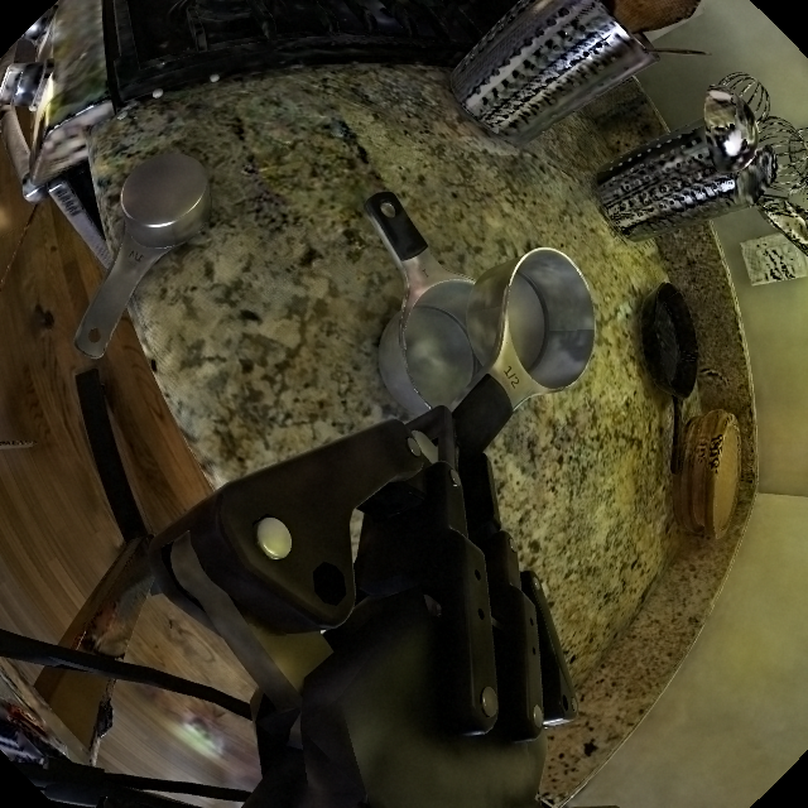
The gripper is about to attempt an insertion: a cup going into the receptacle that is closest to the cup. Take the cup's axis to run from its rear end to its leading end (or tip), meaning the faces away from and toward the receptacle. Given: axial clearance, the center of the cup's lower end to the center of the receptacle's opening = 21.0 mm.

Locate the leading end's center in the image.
(509, 322)
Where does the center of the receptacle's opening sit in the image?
(469, 349)
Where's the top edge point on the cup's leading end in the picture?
(498, 266)
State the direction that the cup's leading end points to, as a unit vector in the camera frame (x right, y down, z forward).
[-0.47, -0.11, 0.88]
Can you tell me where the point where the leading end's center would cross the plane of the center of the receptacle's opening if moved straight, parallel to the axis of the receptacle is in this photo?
(486, 329)
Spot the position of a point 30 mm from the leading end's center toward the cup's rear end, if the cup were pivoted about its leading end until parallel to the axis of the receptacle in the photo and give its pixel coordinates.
(549, 311)
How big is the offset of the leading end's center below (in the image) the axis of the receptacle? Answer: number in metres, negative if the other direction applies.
-0.0086
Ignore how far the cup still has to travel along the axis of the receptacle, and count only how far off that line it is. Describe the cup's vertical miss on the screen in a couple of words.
Too far up
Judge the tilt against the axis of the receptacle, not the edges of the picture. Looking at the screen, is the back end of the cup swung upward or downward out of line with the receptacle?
downward
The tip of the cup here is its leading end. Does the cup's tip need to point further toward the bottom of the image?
Yes
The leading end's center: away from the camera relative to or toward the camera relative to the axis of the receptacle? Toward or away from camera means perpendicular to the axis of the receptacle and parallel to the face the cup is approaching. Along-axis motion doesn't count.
away
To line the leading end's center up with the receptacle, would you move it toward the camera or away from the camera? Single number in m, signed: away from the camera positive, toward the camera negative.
-0.0165
